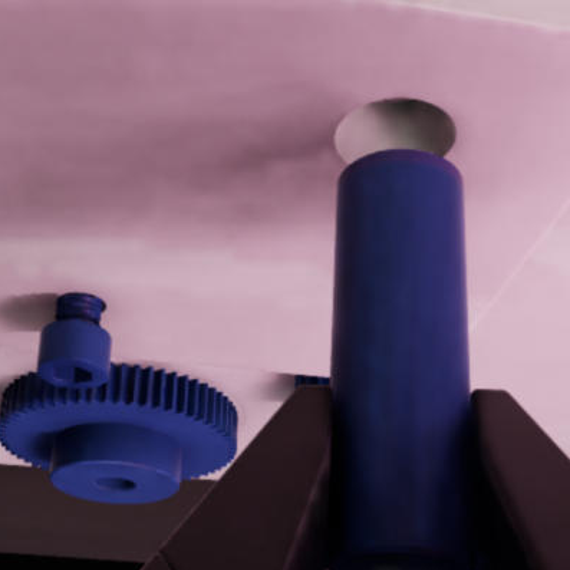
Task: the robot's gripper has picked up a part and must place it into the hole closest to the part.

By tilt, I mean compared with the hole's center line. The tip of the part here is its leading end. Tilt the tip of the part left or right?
Left
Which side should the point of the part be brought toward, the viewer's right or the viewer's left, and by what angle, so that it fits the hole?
The viewer's left, 2°
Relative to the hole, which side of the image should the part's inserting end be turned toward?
Left
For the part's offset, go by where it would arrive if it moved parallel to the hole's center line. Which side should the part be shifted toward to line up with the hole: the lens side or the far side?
the far side
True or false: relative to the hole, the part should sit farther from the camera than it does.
True
